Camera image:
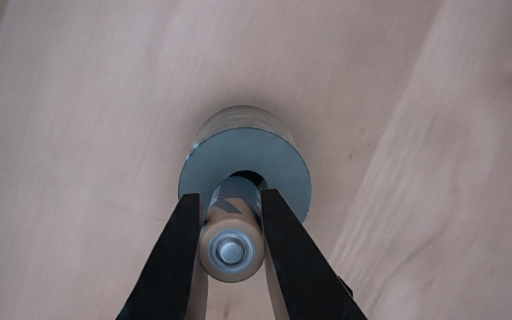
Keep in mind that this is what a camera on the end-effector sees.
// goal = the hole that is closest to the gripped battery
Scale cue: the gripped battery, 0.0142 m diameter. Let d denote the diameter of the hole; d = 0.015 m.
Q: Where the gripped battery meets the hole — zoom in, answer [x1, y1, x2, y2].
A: [170, 110, 340, 280]
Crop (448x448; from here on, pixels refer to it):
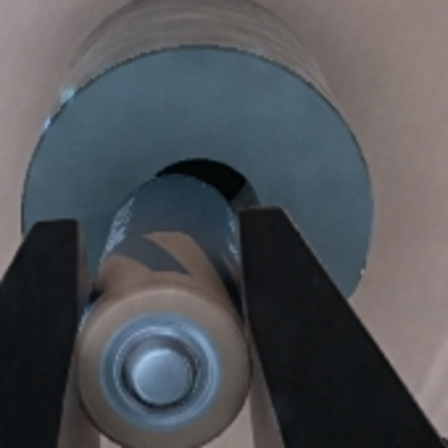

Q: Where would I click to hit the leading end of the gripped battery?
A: (175, 235)

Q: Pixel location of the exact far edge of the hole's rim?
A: (199, 281)

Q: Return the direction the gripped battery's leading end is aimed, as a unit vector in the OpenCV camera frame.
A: [-0.01, -0.14, 0.99]

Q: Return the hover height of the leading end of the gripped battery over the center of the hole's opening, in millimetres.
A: 6.1 mm

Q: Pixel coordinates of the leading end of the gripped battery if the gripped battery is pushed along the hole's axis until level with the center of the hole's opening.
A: (175, 219)

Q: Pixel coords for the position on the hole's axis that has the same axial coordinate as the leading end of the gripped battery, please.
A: (199, 236)

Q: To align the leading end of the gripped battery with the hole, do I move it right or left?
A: Right

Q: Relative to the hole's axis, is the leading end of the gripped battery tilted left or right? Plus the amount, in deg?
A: Right, 1°

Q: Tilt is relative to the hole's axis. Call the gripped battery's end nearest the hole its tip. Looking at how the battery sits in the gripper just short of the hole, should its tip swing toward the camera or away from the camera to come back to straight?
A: Its tip should swing 5° toward the camera.

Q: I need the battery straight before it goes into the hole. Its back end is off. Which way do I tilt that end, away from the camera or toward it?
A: Away from the camera.

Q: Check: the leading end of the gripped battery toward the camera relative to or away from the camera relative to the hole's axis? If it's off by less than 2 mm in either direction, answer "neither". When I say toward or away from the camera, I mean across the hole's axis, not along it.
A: neither
